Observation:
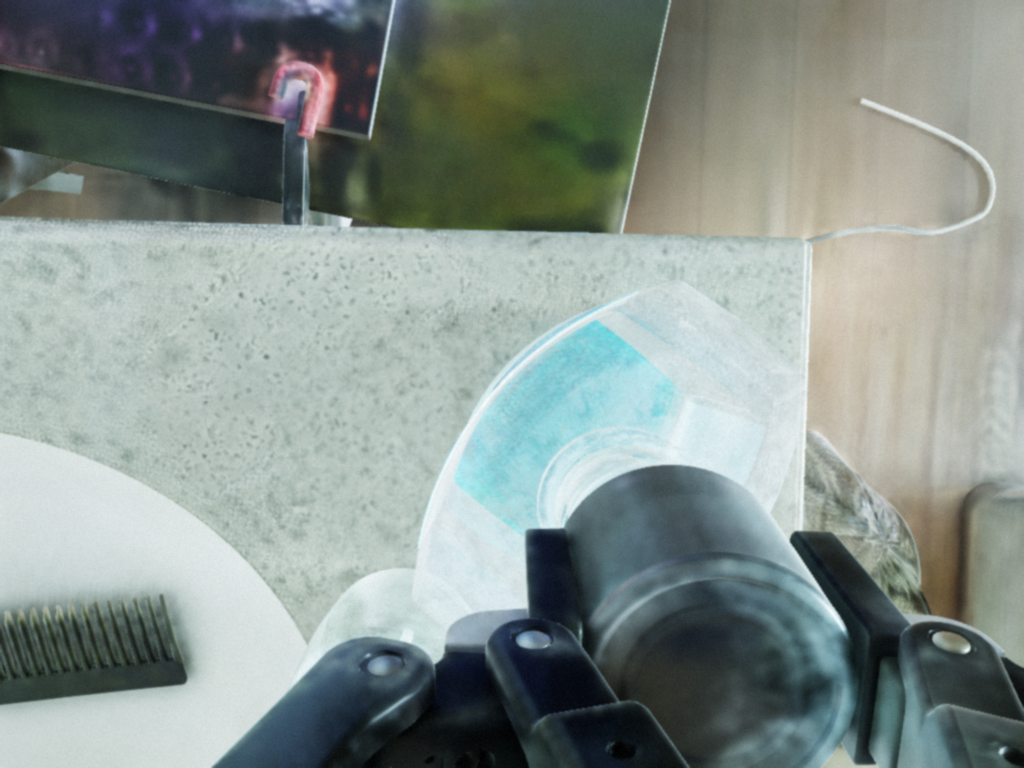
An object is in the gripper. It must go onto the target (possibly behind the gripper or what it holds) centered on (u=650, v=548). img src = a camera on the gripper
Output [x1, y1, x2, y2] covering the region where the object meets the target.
[440, 358, 850, 768]
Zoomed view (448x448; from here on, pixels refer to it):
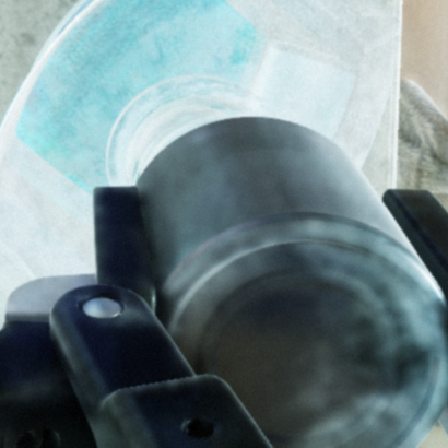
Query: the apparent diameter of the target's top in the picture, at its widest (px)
185 px
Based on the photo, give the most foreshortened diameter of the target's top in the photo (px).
179 px
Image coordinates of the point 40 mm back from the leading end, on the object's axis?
x=300, y=357
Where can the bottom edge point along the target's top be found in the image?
x=229, y=299
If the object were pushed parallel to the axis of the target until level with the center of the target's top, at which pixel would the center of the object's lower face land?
x=230, y=206
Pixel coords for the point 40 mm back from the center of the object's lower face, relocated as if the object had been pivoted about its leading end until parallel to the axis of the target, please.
x=307, y=312
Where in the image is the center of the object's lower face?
x=250, y=233
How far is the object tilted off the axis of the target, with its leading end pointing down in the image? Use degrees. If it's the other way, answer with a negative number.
-9
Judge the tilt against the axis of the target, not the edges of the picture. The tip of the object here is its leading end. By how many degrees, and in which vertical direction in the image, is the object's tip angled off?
9° up
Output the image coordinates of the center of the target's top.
x=230, y=207
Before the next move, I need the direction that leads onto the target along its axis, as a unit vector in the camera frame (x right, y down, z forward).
[-0.02, -0.06, 1.00]
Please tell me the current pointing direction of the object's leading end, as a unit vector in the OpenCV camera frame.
[0.00, -0.21, 0.98]
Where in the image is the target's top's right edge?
x=323, y=207
